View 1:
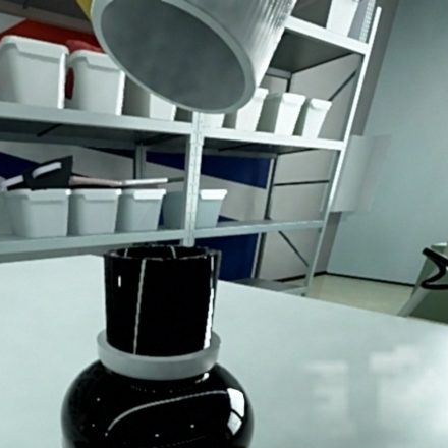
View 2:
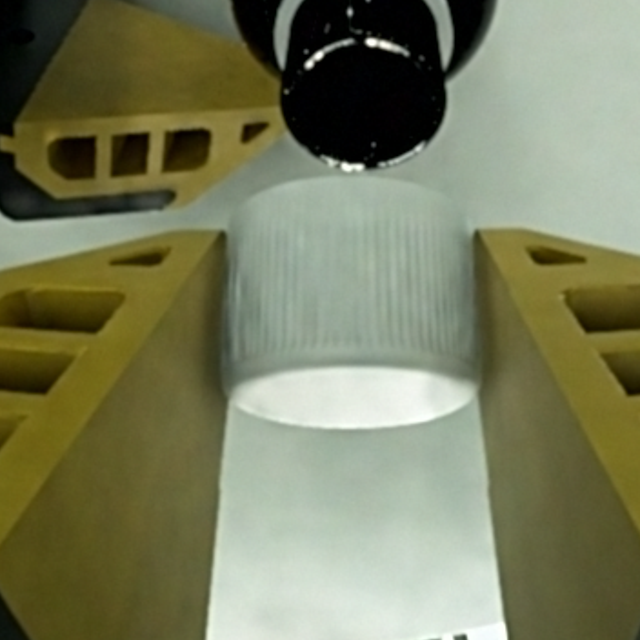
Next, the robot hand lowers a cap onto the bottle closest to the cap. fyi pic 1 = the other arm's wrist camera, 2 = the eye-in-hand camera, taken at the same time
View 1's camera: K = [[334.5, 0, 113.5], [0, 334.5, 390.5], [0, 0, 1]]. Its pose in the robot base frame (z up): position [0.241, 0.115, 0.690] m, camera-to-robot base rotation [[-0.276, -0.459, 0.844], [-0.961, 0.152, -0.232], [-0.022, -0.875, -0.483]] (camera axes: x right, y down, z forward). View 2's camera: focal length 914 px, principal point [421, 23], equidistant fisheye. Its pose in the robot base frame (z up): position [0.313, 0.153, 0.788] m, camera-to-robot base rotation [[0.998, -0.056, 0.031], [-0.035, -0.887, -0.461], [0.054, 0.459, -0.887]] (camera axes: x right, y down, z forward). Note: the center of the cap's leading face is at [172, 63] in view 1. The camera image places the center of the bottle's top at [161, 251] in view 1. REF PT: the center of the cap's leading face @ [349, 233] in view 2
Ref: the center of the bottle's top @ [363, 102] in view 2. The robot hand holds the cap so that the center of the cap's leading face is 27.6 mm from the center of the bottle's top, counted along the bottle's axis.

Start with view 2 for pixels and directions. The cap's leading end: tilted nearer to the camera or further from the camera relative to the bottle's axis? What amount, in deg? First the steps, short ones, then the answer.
If it were straight, the cap would be seen about 40° from end-on
It's seen about 64° from end-on
Its rear end leans 64 - 40 = 24° further from the camera, so its leading end points nearer to the camera
Answer: 24° nearer
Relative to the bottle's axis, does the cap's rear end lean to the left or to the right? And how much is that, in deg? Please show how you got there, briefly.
Leading end at [349, 233]
10 mm back along its center line: [350, 315]
If it were straight, that would be at [348, 294]
The difference has a component of 1.9 px to the right
At about 9.46 px/mm, that's 1.9 / 9.46 = 0.2 mm
Its rear end leans asin(0.2 / 10) = 1° that way, so its leading end points to the left
Answer: 1° right
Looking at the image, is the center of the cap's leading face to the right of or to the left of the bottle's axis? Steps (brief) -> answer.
Leading end at [349, 233], bottle at [363, 102]
Gap along the axis ≈ 27.6 mm
Pushed straight on, it lands at [351, 102]
Its miss has a component of 11.8 px to the left
Scale that way ≈ 7.26 px/mm
Offset = 11.8 / 7.26 = 1.6 mm
Answer: Left
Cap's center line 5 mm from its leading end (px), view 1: [187, 23]
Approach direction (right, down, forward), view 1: [0.02, 0.88, 0.48]
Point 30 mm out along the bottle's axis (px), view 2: [363, 247]
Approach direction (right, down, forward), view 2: [-0.05, -0.46, 0.89]
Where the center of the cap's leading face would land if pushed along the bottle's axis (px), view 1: [163, 252]
